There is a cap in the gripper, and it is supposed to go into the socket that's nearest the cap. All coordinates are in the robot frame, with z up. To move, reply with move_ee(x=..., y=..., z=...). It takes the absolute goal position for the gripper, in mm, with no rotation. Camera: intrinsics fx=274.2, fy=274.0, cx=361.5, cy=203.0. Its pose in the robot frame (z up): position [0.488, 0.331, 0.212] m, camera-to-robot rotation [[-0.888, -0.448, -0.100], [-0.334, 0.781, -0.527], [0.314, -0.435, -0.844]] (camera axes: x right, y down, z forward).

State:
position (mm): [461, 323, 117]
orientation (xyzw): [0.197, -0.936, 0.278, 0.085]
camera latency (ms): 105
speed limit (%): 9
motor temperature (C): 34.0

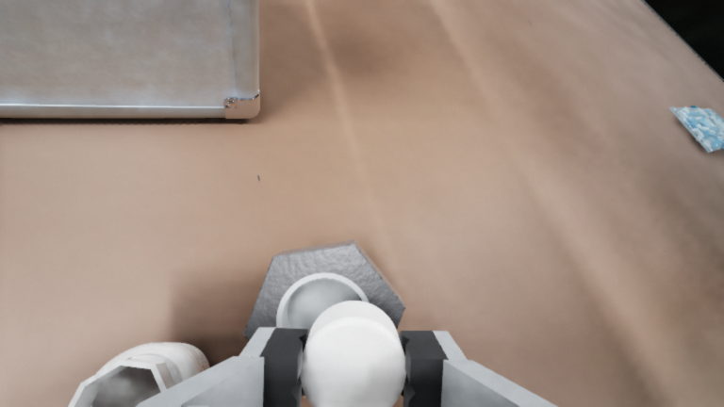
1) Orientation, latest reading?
[0.197, -0.936, 0.278, 0.085]

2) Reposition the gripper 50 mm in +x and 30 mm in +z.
move_ee(x=511, y=323, z=147)

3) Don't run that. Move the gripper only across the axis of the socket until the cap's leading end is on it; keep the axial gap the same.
move_ee(x=471, y=327, z=114)
